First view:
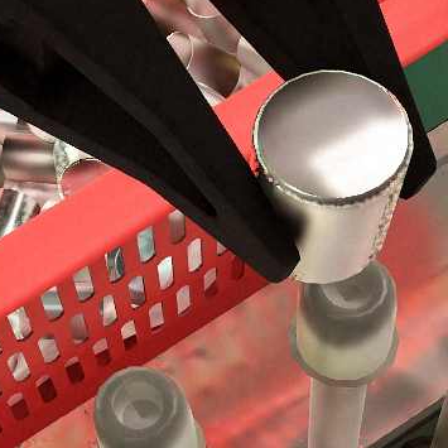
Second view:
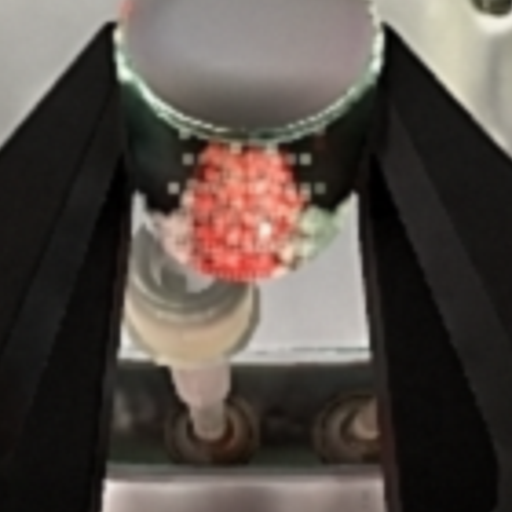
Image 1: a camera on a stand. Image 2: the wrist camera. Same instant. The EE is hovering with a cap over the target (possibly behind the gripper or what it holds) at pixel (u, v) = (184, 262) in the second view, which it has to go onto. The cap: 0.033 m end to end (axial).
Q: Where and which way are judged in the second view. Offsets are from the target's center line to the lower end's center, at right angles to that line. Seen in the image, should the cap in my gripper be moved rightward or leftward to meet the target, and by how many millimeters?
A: Leftward, 8.5 mm
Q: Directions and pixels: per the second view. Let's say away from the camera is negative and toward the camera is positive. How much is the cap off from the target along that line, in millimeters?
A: +0.7 mm
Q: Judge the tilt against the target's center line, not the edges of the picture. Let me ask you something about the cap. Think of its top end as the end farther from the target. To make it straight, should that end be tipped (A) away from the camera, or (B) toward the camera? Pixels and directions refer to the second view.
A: B
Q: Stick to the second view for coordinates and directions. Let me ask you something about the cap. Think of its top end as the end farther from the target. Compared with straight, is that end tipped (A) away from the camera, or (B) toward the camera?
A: A
